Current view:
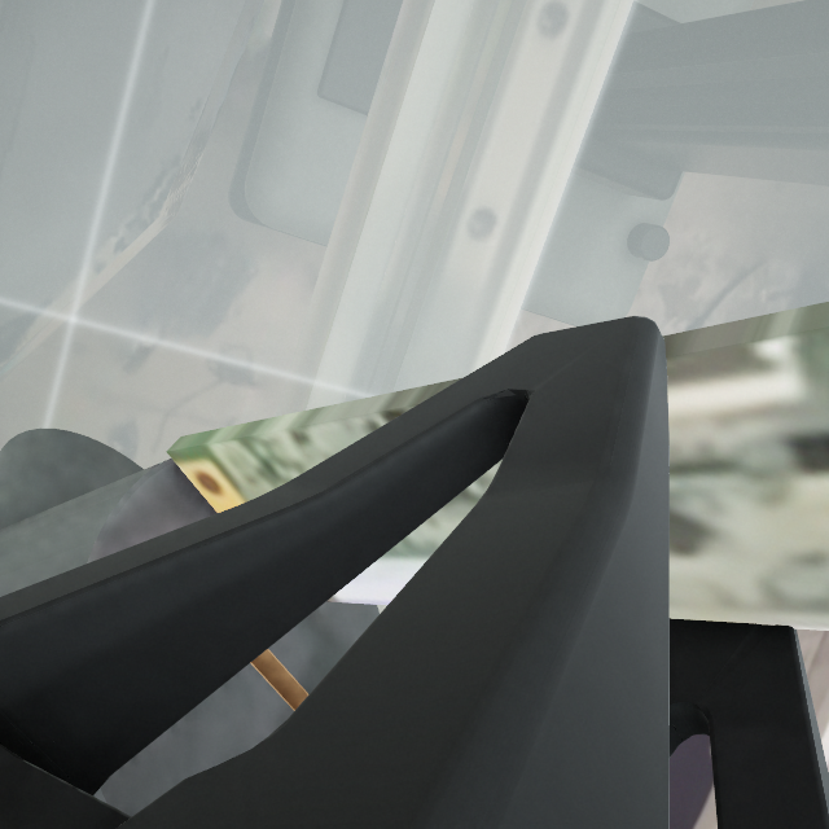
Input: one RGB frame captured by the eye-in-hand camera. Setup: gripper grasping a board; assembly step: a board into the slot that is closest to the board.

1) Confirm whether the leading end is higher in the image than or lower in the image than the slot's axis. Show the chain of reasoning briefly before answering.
Leading end at x=236, y=521, slot at x=268, y=665
Gap along the axis ≈ 2.6 mm
Pushed straight in, it lands at x=225, y=525
Its miss has a component of 146.8 px up in the image
Scale that way ≈ 5.81 px/mm
Offset = 146.8 / 5.81 = 25.3 mm
So: higher

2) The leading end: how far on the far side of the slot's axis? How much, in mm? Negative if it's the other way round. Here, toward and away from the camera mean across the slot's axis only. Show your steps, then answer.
Leading end at x=236, y=521, slot at x=268, y=665
Gap along the axis ≈ 2.6 mm
Pushed straight in, it lands at x=225, y=525
Its miss has a component of 5.8 px toward the camera
Scale that way ≈ 3.85 px/mm
Offset = 5.8 / 3.85 = 1.5 mm
So: -1.5

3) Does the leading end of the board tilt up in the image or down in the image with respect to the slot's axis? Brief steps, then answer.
Leading end at x=236, y=521
50 mm back along its center line: x=450, y=510
If it were straight, that would be at x=488, y=432
The difference has a component of 68.4 px down in the image
At about 7.11 px/mm, that's 68.4 / 7.11 = 9.6 mm
Its tail end leans asin(9.6 / 50) = 11° that way, so its leading end points up in the image
So: up

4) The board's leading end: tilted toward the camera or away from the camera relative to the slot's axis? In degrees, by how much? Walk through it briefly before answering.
If it were straight, the board would be seen about 50° from end-on
It's seen about 34° from end-on
Its tail end leans 50 - 34 = 16° toward the camera, so its leading end points away from the camera
So: away, 16 degrees
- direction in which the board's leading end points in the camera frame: [-0.71, 0.12, 0.69]
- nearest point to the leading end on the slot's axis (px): x=279, y=662
